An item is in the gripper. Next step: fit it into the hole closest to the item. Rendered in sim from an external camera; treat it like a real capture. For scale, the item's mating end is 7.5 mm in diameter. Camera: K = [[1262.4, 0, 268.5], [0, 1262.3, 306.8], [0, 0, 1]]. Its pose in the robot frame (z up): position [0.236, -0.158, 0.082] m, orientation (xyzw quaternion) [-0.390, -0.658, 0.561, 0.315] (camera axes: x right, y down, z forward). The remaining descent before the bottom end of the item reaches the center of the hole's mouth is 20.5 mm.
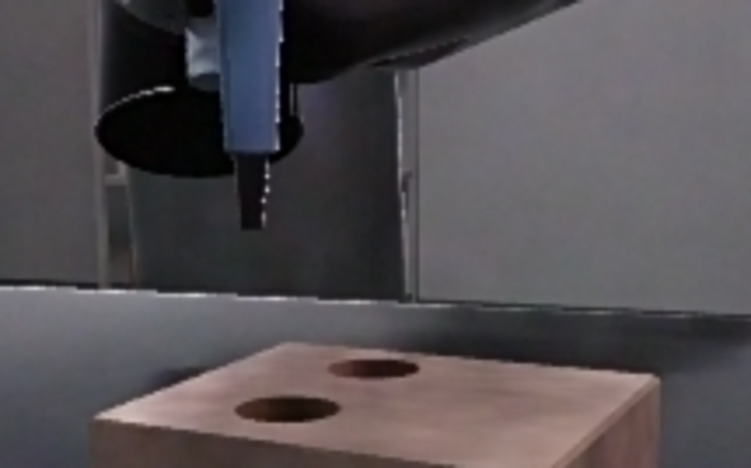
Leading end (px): [252, 228]
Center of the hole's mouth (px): [287, 408]
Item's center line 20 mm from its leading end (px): [249, 49]
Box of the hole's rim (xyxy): [234, 396, 341, 423]
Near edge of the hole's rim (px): [288, 423]
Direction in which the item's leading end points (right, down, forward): [0.01, 0.99, 0.15]
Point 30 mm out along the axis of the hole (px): [282, 145]
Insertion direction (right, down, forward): [0.02, 0.98, 0.17]
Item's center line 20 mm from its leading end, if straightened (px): [247, 49]
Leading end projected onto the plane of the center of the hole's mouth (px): [256, 404]

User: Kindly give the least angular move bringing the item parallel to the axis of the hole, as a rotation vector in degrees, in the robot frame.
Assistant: [0, 1, 0]

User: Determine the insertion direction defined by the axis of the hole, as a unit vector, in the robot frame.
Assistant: [0.00, 0.00, -1.00]

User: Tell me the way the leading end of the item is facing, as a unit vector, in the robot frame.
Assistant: [0.02, 0.00, -1.00]

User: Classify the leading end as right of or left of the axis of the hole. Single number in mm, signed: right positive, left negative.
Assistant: -3.6

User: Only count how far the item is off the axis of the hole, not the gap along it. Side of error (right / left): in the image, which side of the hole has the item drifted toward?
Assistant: Left

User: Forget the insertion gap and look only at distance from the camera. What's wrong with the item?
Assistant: Too far from the camera.

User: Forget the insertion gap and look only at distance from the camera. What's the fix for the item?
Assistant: Move it toward the camera.
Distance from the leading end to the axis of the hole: 4.4 mm
